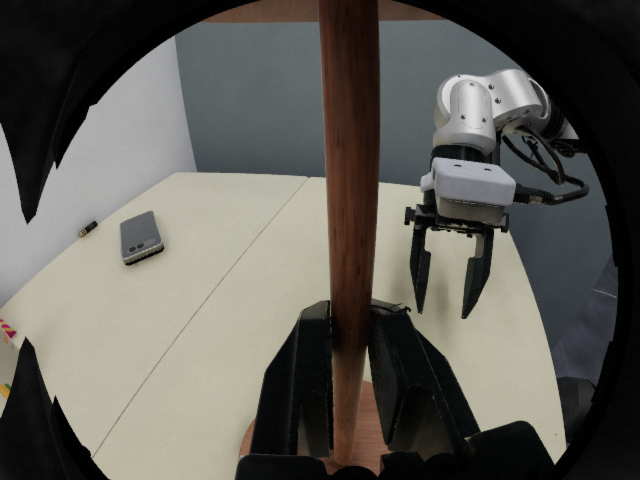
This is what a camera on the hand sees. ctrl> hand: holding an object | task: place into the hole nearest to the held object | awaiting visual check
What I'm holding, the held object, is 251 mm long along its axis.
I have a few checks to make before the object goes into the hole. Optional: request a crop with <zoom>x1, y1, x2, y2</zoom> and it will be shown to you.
<zoom>300, 380, 400, 480</zoom>
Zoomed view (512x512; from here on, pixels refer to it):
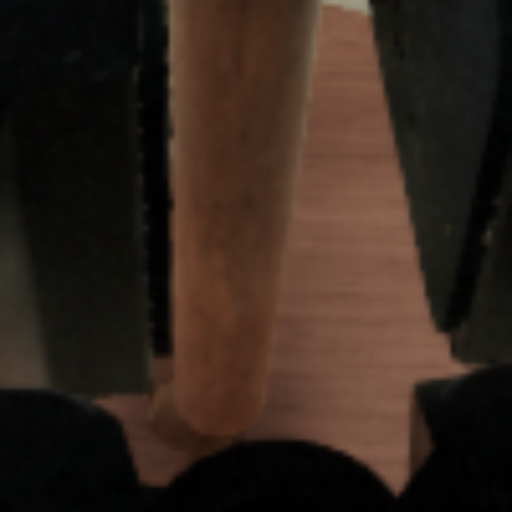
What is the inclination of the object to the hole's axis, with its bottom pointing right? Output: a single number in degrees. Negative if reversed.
0
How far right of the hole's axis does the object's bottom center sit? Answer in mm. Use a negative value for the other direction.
3.5
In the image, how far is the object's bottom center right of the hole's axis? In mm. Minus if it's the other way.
3.5
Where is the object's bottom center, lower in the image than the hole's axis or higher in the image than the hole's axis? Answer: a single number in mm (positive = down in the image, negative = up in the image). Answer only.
-1.2
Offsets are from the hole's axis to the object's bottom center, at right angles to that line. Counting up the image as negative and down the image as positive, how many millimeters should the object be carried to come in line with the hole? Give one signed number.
+1.2 mm
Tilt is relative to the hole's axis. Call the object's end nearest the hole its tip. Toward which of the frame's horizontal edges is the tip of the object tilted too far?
Toward the bottom edge
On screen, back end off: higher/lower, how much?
Higher, 3°
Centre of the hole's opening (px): [195, 411]
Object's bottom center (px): [220, 398]
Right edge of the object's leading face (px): [264, 396]
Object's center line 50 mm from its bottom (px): [229, 281]
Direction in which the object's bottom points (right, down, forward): [0.05, 0.85, 0.52]
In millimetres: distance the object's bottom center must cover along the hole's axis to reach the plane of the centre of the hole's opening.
Hard to tell from nearly end-on: about 0 to 22 mm. A side view would settle it.
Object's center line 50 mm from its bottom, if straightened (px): [229, 299]
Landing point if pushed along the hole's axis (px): [220, 402]
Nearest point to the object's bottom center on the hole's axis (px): [195, 407]
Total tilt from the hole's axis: 3°
